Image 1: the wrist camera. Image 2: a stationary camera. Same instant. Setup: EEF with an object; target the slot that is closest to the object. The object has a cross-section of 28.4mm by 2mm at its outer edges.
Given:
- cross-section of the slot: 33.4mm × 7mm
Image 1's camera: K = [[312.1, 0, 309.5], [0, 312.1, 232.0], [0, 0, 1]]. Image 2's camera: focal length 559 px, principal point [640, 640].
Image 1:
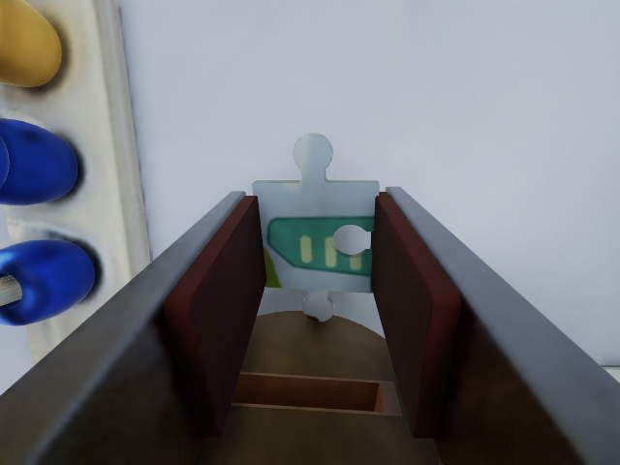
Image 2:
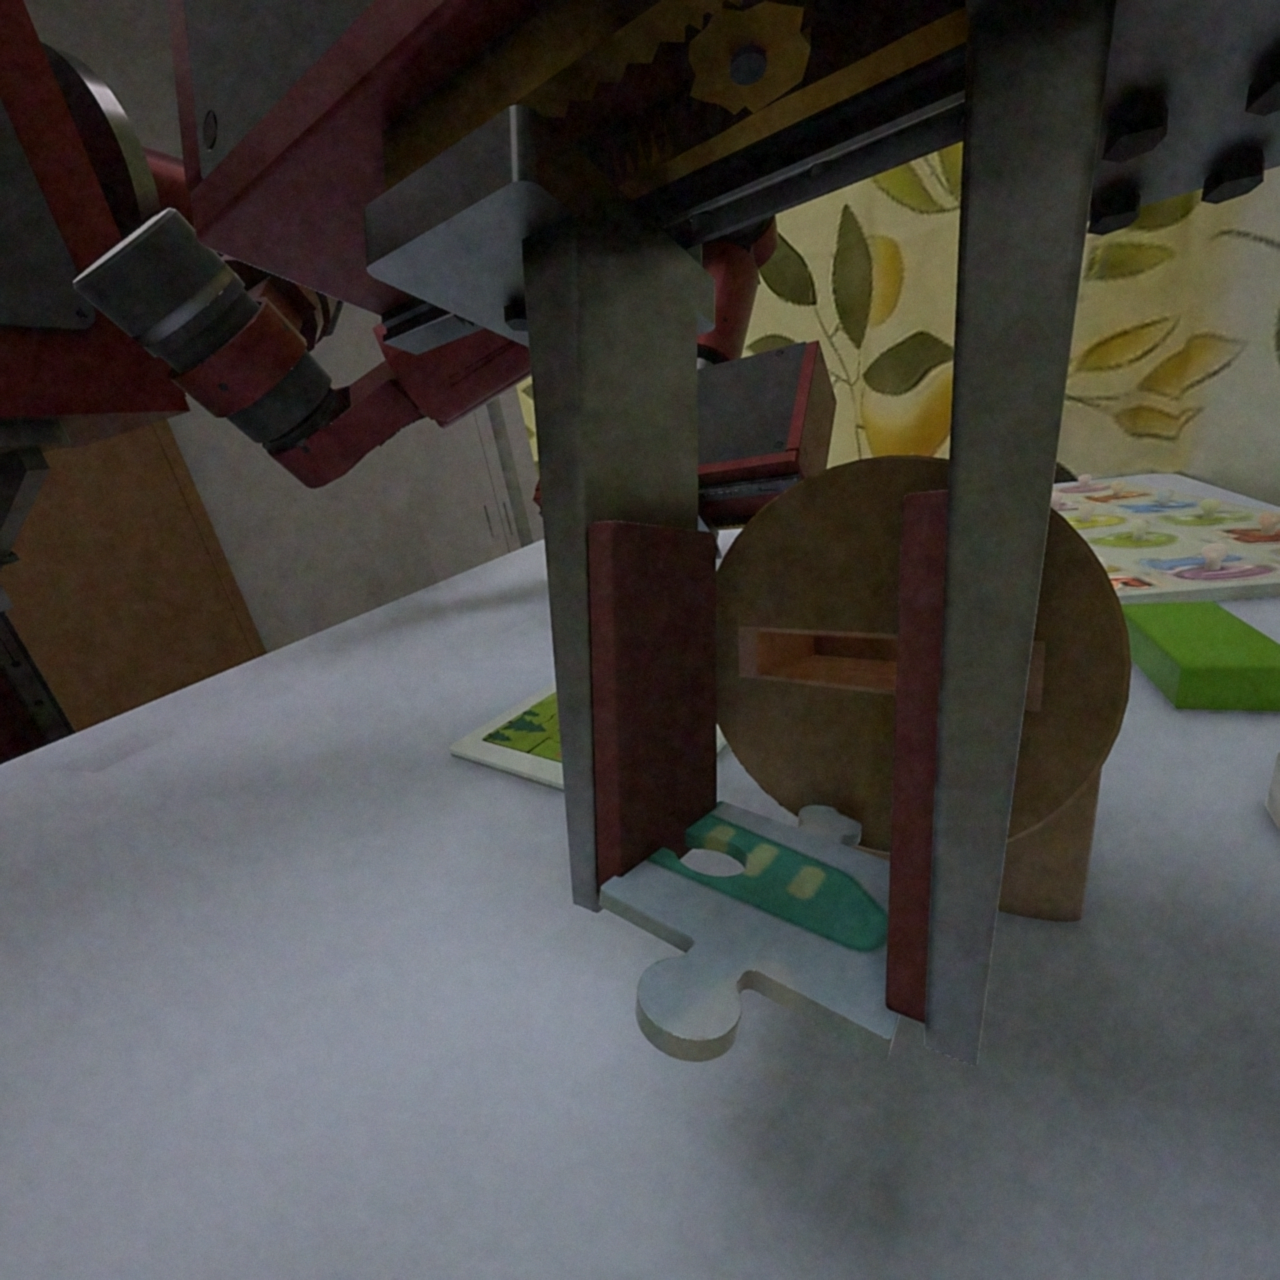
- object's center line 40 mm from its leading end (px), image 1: [313, 175]
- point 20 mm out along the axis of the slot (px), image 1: [305, 312]

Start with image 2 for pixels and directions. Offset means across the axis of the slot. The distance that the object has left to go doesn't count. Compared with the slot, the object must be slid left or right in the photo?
Right

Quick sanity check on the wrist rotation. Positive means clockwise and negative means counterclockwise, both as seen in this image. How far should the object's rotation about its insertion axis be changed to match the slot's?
-7°

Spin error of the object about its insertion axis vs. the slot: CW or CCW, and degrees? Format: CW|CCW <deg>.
CW 7
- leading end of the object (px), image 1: [318, 319]
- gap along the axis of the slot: 0.4 mm

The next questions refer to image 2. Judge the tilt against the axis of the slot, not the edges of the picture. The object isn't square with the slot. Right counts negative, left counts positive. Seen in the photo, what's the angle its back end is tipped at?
-5°

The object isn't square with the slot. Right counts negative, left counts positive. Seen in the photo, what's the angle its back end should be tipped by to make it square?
5°
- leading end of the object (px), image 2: [837, 815]
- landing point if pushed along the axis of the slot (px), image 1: [318, 320]
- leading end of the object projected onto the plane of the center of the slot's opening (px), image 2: [838, 814]

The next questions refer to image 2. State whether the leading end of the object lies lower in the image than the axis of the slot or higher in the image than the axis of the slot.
lower

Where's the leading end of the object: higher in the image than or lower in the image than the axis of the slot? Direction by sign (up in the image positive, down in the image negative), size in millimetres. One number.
-23.1
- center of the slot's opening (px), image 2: [866, 662]

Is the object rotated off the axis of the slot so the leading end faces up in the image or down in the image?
down

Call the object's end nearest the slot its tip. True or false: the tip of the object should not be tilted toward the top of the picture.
False

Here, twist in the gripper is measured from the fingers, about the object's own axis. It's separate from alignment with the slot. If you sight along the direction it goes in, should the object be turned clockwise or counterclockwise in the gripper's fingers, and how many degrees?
Counterclockwise, 7 degrees
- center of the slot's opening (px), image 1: [301, 391]
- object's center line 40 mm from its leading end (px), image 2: [714, 970]

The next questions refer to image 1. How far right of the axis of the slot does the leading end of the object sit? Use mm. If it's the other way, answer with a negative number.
+3.0

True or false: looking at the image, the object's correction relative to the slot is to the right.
False
